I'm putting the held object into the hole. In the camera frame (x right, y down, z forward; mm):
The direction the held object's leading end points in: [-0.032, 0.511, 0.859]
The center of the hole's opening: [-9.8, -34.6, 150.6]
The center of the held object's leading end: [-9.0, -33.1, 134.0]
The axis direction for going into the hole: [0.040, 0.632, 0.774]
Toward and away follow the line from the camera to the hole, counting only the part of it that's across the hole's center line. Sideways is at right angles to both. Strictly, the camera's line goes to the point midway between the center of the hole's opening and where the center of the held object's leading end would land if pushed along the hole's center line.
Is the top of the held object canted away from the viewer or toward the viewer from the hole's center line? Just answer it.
toward
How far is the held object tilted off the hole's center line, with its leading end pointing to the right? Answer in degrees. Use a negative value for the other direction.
-3
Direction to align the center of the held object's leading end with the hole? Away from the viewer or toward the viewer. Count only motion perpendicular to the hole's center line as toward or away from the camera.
away
